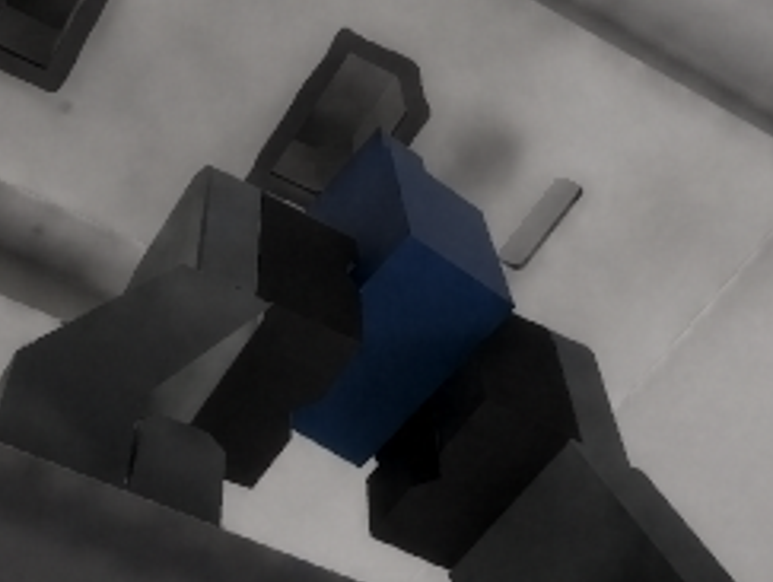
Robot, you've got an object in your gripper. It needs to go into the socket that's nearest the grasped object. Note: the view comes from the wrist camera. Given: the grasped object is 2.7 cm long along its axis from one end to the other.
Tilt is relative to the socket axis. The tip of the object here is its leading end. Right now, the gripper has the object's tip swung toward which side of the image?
Left
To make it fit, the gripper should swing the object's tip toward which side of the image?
Right
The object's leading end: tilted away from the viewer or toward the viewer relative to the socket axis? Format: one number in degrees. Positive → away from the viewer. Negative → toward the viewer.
+3
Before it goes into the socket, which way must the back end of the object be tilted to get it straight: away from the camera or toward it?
The back end must be tilted 3° away from the camera.
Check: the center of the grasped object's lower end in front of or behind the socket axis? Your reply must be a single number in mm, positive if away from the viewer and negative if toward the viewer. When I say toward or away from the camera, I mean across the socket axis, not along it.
0
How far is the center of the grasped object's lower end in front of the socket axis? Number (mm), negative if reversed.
0
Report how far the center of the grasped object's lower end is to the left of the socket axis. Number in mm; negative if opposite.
0
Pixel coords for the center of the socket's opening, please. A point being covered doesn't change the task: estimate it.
[345, 132]
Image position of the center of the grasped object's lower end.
[356, 204]
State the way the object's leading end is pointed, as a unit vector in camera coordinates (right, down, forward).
[-0.10, -0.41, 0.91]
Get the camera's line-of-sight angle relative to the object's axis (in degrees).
29°
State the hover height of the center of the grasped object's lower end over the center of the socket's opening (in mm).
16 mm
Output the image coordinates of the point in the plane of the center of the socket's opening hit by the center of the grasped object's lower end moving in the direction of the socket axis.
[349, 132]
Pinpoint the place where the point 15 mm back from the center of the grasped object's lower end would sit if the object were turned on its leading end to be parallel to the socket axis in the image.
[365, 289]
